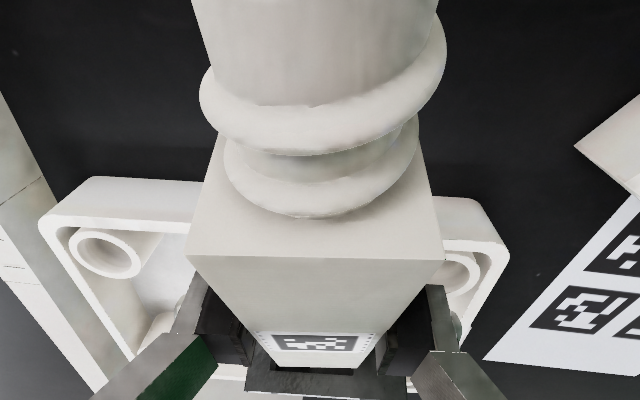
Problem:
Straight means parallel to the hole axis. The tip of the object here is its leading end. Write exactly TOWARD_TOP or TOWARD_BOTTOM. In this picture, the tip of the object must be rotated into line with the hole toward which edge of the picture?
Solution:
TOWARD_TOP

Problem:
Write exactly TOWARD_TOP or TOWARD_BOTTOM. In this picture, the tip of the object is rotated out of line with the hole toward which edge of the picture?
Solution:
TOWARD_BOTTOM

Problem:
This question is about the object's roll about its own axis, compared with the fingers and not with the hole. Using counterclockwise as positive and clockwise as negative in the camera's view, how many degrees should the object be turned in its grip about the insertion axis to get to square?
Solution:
-2°

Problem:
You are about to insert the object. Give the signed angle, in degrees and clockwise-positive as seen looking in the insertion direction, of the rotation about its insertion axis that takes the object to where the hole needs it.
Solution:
+2°

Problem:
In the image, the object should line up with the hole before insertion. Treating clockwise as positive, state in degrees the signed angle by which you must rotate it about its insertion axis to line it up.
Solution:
+2°

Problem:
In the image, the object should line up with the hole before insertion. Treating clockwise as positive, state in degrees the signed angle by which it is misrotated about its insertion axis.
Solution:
-2°

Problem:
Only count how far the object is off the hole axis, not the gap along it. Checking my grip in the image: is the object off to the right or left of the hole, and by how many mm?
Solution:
Right, 2 mm

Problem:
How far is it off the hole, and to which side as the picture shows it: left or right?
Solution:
2 mm to the right
